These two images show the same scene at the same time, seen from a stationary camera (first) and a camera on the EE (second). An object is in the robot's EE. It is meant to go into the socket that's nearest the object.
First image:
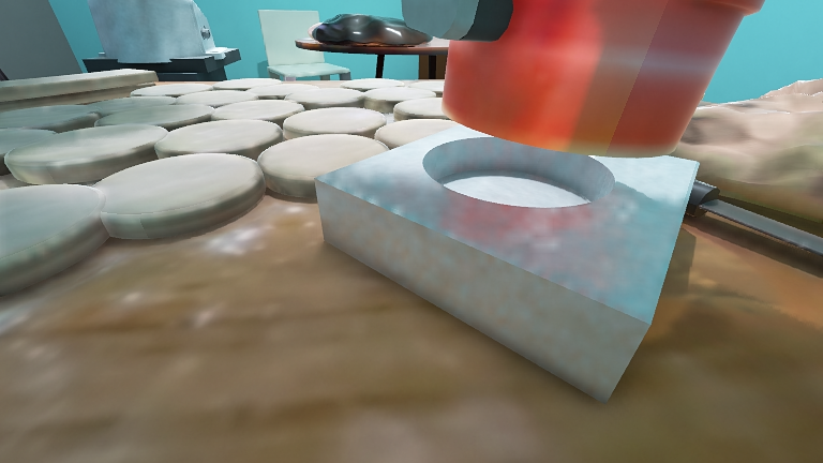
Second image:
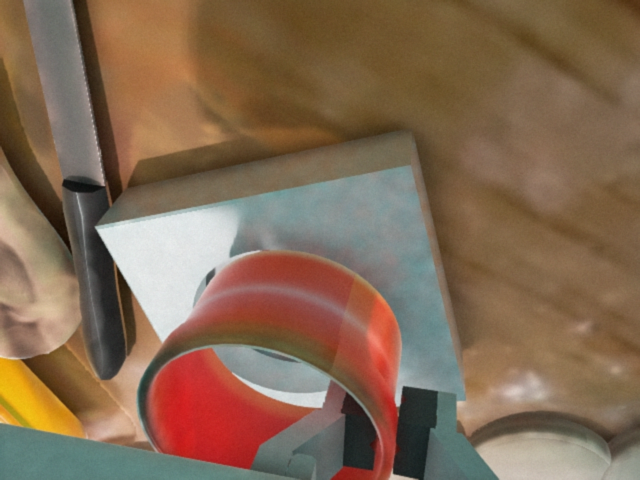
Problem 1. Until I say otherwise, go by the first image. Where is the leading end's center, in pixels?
(548, 120)
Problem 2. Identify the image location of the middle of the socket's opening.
(513, 164)
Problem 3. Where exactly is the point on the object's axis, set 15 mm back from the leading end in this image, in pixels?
(565, 64)
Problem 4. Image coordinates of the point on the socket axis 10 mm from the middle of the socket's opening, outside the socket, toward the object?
(517, 138)
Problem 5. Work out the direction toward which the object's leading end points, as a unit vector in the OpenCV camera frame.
[-0.09, 0.85, 0.53]
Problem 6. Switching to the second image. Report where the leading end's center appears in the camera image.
(298, 336)
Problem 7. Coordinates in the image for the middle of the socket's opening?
(286, 327)
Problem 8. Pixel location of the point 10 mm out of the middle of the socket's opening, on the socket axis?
(280, 347)
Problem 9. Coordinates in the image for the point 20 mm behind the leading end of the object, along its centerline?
(281, 382)
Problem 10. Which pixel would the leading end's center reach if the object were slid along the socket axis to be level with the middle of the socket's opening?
(308, 294)
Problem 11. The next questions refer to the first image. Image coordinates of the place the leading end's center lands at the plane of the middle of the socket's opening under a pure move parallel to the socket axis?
(534, 184)
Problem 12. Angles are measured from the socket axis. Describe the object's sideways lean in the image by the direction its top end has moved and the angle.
Right, 4°
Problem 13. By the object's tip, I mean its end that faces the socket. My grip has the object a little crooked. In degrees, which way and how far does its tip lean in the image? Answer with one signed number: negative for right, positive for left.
4°
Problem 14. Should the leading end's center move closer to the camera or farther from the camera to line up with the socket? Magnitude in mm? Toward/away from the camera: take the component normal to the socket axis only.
17 mm farther
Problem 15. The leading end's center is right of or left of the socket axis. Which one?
right
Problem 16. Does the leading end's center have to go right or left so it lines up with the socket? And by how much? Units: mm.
8 mm left
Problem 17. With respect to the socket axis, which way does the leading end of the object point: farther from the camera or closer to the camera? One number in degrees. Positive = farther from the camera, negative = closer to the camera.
-2
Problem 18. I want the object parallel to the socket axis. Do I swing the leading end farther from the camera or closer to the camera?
farther
